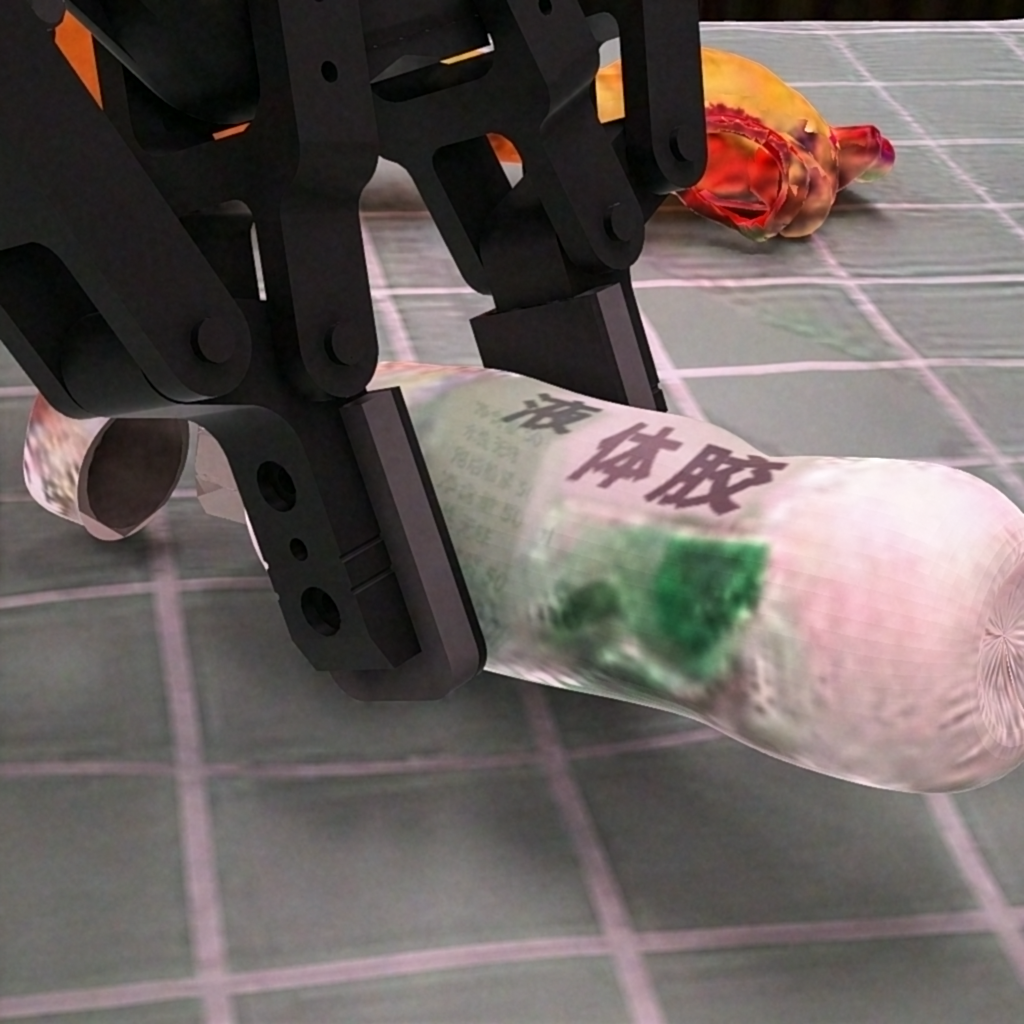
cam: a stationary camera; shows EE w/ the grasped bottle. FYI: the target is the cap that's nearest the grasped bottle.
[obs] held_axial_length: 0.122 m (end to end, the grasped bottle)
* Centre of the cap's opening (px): [135, 465]
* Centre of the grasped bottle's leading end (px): [232, 453]
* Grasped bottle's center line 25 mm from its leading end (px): [366, 485]
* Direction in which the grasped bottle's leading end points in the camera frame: [-0.80, -0.19, 0.58]
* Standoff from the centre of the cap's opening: 13.2 mm
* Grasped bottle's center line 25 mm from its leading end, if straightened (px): [369, 510]
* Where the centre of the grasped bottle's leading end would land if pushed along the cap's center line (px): [164, 425]
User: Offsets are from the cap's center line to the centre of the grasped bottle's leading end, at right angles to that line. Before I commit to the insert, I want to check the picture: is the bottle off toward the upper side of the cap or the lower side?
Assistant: It's off toward the upper side in the picture.
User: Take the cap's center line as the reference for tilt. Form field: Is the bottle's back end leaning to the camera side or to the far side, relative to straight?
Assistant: The back end leans 6° to the camera side.
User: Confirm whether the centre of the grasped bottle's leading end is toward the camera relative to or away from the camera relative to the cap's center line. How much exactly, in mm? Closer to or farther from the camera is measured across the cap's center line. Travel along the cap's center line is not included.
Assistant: 2.5 mm away
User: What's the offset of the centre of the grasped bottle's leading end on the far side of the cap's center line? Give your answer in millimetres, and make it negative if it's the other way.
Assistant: 2.5
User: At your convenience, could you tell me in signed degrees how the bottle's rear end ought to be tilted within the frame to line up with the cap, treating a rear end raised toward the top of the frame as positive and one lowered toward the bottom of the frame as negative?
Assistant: -7°
